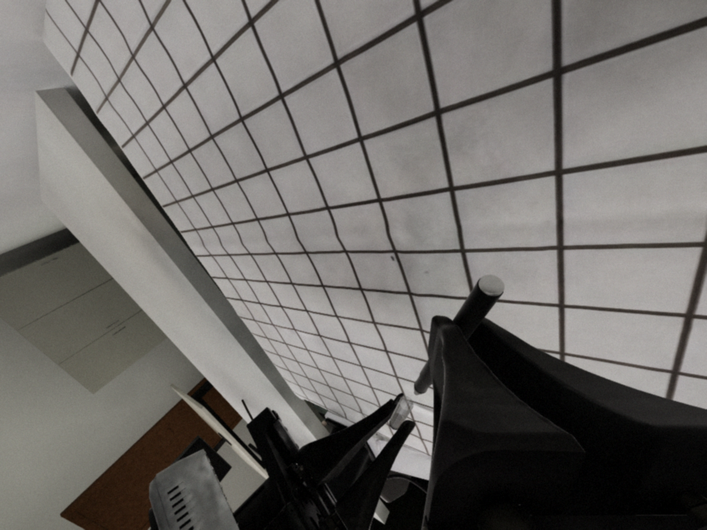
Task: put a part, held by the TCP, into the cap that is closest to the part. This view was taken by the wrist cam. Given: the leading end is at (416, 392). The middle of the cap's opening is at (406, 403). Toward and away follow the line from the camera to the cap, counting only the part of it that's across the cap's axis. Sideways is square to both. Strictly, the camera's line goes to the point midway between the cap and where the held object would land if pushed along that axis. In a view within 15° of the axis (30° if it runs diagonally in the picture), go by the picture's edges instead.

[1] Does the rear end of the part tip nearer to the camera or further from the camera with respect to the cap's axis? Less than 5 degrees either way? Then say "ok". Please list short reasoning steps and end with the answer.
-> If it were straight, the part would be seen about 27° from end-on
It's seen about 18° from end-on
Its rear end leans 27 - 18 = 9° nearer to the camera, so its leading end points further from the camera
Final answer: nearer

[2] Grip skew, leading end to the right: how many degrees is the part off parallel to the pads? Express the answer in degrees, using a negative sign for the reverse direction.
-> 0

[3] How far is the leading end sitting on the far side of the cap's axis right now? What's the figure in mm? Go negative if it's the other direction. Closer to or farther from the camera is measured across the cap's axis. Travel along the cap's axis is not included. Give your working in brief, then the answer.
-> Leading end at (416, 392), cap at (406, 403)
Gap along the axis ≈ 1.4 mm
Pushed straight in, it lands at (415, 393)
Its miss has a component of 13.7 px further from the camera
Scale that way ≈ 1.37 px/mm
Offset = 13.7 / 1.37 = 10.0 mm
Final answer: 10.0
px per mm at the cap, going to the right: 1.6
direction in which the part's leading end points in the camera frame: [0.00, 0.62, 0.79]
